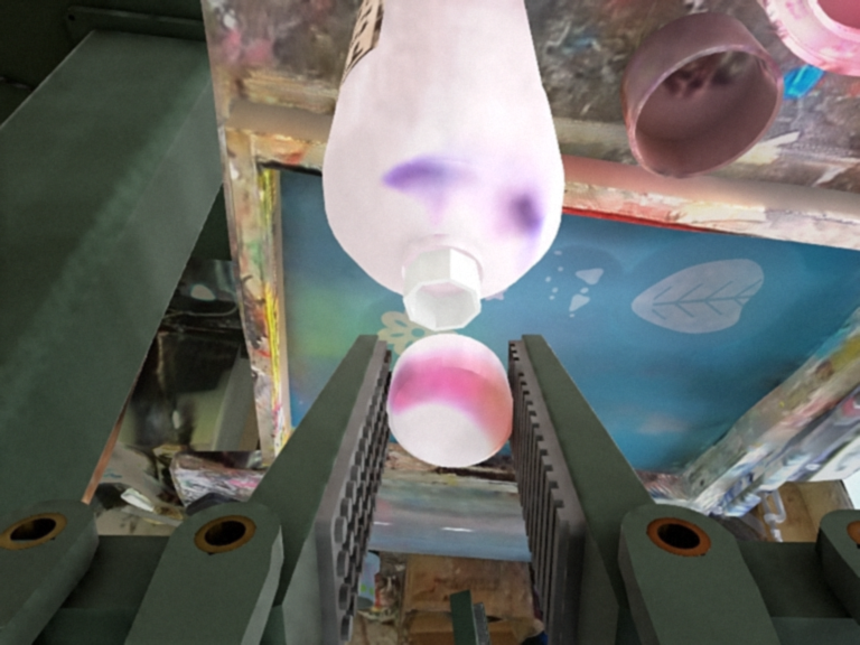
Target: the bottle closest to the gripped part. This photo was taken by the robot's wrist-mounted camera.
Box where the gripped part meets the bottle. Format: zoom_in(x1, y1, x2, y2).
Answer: zoom_in(260, 150, 670, 560)
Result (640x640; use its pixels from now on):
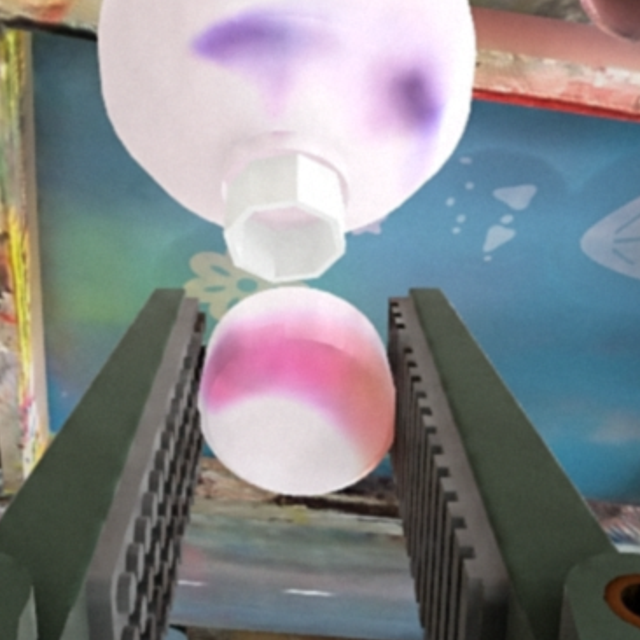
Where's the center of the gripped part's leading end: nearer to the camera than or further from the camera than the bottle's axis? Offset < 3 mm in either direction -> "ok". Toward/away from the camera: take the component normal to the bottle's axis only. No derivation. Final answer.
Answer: nearer
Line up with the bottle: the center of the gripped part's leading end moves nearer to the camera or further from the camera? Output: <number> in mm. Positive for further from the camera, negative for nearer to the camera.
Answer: 9
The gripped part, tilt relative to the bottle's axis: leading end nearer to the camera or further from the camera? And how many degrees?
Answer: further, 30°
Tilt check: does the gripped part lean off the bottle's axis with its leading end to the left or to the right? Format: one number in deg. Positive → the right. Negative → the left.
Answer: 0
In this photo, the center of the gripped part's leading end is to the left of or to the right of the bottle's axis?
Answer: right
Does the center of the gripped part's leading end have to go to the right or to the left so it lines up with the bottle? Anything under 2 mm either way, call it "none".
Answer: left
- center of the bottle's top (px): (284, 243)
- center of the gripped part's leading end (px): (296, 369)
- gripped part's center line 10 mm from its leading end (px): (296, 399)
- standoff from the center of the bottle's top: 34 mm
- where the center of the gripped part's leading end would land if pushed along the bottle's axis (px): (298, 209)
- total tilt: 30°
